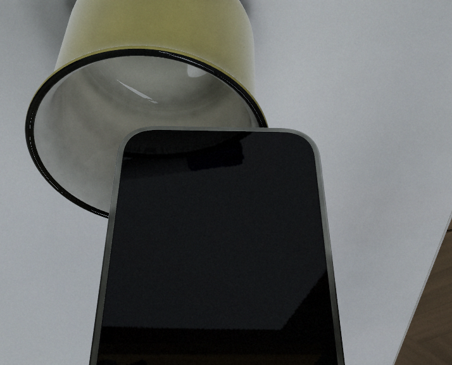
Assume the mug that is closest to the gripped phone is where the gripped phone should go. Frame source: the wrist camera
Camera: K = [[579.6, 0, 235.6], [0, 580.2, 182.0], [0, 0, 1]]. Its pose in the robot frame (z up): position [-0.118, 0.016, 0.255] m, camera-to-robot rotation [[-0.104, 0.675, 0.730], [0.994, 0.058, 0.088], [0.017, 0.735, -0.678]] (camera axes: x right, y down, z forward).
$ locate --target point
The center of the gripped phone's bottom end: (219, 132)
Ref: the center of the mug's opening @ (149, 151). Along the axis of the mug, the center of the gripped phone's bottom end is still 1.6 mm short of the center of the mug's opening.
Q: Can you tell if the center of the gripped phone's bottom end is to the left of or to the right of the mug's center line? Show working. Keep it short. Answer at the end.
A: Leading end at (219, 132), mug at (149, 151)
Gap along the axis ≈ 1.6 mm
Pushed straight in, it lands at (219, 130)
Its miss has a component of 68.8 px to the right
Scale that way ≈ 2.56 px/mm
Offset = 68.8 / 2.56 = 26.9 mm
Answer: right

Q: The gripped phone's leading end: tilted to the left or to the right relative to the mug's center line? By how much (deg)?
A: 1° left

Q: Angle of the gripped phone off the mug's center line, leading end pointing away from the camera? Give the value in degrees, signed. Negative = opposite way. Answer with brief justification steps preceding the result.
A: If it were straight, the gripped phone would be seen about 42° from end-on
It's seen about 50° from end-on
Its back end leans 50 - 42 = 8° further from the camera, so its leading end points nearer to the camera
Answer: -8

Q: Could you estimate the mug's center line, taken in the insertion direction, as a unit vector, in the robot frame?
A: [0.00, 0.00, -1.00]

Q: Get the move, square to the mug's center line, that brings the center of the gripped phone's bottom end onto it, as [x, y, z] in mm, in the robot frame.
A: [14.1, -27.0, 0.0]

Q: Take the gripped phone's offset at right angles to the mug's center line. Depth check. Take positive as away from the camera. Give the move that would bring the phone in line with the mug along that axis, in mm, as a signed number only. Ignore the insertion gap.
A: +14.4

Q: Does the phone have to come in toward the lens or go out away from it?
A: out

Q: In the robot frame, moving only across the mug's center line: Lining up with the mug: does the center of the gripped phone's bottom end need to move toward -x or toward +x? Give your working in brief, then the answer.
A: Move to the right ≈ -26.9 mm, along [0.01, 1.00, 0.00]
Move further from the camera ≈ 14.4 mm, along [1.00, -0.01, 0.00]
x: -26.9 × 0.01 + 14.4 × 1.0 = 14.1 mm
Answer: +x

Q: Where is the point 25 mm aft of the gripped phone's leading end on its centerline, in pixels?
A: (219, 186)

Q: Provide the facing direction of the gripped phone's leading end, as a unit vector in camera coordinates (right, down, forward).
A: [-0.01, -0.82, 0.57]

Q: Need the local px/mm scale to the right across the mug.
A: 2.5

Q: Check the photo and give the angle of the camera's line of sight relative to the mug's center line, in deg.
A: 45

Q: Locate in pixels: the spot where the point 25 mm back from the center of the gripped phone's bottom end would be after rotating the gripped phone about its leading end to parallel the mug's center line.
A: (219, 180)

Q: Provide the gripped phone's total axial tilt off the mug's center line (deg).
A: 8
